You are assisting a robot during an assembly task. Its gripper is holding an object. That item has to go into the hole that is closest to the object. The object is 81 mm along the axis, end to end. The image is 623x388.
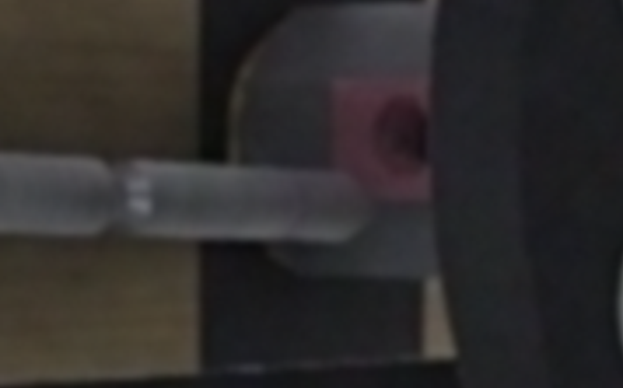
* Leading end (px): (364, 207)
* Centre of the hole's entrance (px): (401, 139)
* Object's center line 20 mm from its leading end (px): (212, 201)
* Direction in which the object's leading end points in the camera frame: [0.51, -0.04, 0.86]
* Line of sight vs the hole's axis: 39 degrees
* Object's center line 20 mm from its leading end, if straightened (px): (211, 205)
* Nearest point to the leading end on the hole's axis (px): (381, 138)
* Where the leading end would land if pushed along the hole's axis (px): (385, 207)
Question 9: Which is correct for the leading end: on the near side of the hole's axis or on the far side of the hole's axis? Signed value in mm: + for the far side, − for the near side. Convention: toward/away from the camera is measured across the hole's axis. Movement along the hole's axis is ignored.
1.9
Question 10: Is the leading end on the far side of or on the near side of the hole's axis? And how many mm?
Far side, 1.9 mm
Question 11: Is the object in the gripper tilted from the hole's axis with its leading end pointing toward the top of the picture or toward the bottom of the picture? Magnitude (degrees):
Down, 1 degree
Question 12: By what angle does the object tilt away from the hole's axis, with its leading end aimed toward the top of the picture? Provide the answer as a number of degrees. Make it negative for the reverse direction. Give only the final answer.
-1
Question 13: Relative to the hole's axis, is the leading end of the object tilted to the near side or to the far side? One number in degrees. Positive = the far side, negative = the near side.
0
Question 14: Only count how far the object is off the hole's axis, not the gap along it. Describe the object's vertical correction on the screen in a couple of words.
Move it up
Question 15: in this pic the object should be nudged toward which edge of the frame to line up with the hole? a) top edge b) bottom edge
a
